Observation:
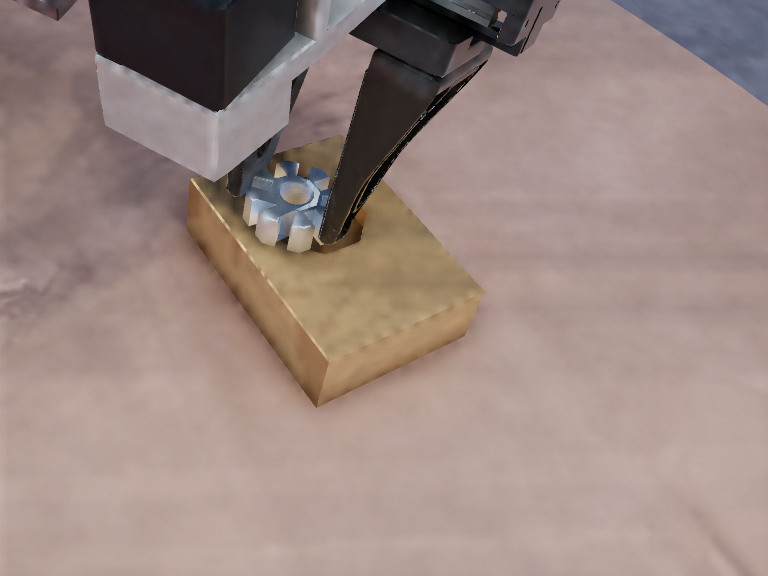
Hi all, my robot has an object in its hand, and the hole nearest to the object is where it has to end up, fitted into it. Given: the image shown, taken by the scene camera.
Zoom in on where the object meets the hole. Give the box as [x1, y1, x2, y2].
[140, 120, 410, 390]
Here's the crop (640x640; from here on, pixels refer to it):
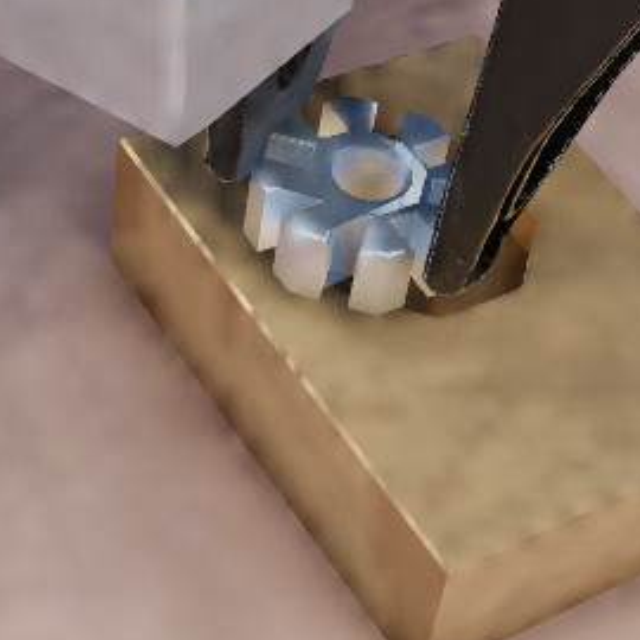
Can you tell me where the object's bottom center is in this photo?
(357, 233)
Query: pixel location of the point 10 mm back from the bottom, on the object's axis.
(366, 183)
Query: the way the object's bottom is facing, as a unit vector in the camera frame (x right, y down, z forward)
[-0.22, 0.64, 0.73]
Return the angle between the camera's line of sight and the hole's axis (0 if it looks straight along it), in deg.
46
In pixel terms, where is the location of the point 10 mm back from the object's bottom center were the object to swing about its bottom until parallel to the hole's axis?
(366, 182)
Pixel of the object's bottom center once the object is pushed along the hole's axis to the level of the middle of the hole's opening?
(355, 242)
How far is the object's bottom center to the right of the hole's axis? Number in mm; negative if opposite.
-8.0
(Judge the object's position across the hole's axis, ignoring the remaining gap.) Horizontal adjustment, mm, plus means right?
8.0 mm
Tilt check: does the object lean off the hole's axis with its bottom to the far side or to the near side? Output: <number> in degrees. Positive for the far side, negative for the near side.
0
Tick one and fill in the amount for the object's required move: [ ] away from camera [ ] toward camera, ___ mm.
Away from camera, 6.5 mm
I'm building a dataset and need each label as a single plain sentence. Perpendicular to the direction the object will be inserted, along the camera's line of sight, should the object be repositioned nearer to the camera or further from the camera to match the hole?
It should be repositioned further from the camera.
